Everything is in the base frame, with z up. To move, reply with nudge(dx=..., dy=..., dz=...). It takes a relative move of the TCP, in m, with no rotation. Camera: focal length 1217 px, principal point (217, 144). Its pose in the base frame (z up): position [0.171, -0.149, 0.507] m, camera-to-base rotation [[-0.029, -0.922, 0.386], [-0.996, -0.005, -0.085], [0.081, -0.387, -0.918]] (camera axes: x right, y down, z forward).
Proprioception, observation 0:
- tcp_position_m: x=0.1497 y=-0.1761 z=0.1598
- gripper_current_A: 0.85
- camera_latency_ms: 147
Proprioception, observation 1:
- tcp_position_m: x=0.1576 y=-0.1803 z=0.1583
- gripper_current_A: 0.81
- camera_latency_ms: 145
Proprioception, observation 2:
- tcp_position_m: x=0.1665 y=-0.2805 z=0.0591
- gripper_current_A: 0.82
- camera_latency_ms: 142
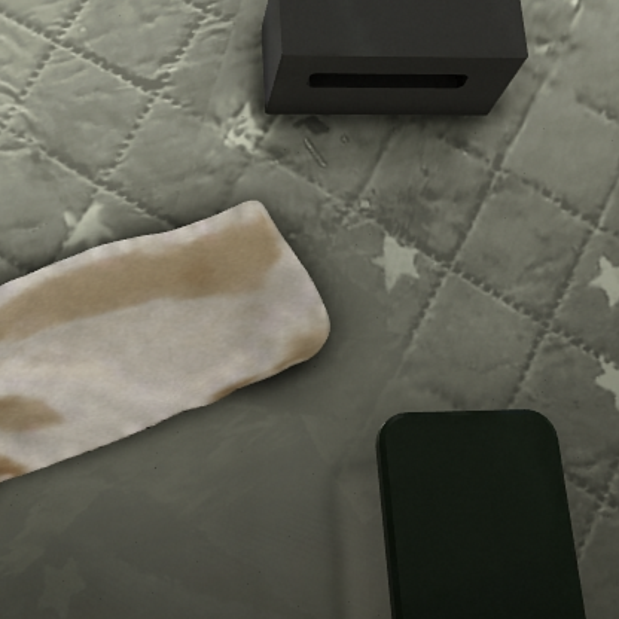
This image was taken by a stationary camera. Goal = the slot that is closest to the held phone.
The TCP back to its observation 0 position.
nudge(dx=-0.0168, dy=0.1044, dz=0.1007)
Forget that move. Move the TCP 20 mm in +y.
nudge(dx=0.0000, dy=0.0200, dz=0.0000)
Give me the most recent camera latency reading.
142 ms
